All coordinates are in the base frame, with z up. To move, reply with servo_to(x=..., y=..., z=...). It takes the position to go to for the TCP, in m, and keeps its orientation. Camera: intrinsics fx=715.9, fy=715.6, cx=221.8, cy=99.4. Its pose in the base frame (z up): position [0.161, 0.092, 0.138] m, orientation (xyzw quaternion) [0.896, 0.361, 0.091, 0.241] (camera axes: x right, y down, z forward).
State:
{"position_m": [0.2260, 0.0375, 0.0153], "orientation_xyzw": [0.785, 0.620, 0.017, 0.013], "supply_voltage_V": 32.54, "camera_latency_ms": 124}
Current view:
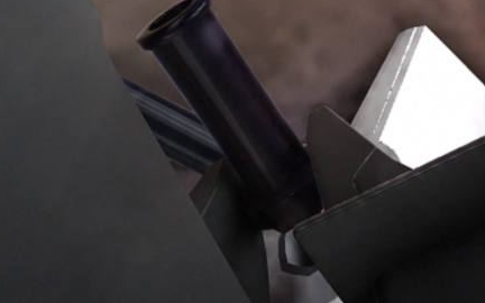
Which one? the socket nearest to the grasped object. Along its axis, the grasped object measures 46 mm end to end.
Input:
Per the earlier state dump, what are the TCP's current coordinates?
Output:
[0.2260, 0.0375, 0.0153]
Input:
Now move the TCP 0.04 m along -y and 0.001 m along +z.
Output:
servo_to(x=0.2260, y=-0.0025, z=0.0163)
